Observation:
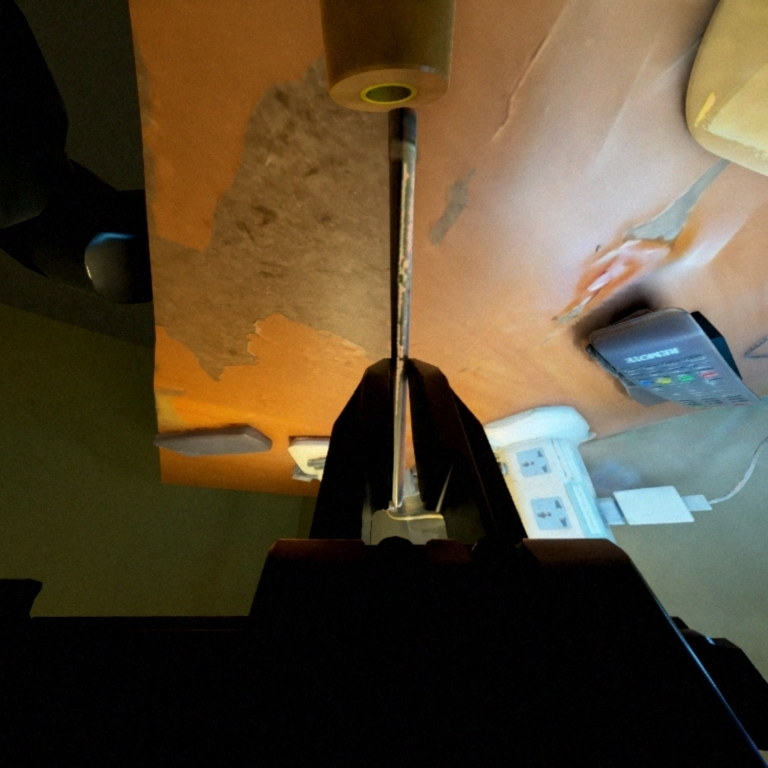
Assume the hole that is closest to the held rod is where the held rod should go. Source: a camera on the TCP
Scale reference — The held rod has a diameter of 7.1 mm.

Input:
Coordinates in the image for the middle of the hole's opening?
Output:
(388, 94)
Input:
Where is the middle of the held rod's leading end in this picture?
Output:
(402, 112)
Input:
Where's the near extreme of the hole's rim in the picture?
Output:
(388, 85)
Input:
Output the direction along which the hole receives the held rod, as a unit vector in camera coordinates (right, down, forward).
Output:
[-0.04, -0.80, -0.60]
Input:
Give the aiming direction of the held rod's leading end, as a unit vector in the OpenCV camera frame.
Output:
[-0.03, -0.82, -0.56]
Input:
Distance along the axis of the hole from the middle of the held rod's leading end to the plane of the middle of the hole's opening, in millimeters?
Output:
3.7 mm
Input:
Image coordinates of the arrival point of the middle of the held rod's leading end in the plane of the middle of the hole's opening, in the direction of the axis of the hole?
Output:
(402, 89)
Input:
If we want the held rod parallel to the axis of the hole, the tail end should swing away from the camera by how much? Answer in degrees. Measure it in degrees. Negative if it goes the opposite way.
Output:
2.3
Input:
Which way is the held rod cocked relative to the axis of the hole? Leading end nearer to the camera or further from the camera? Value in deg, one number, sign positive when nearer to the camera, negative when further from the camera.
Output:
-2.3
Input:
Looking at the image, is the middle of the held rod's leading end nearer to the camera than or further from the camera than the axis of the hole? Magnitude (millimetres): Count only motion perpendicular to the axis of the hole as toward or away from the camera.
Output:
Nearer, 2.7 mm
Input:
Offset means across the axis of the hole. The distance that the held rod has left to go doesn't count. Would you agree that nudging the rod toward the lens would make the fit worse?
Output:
Yes
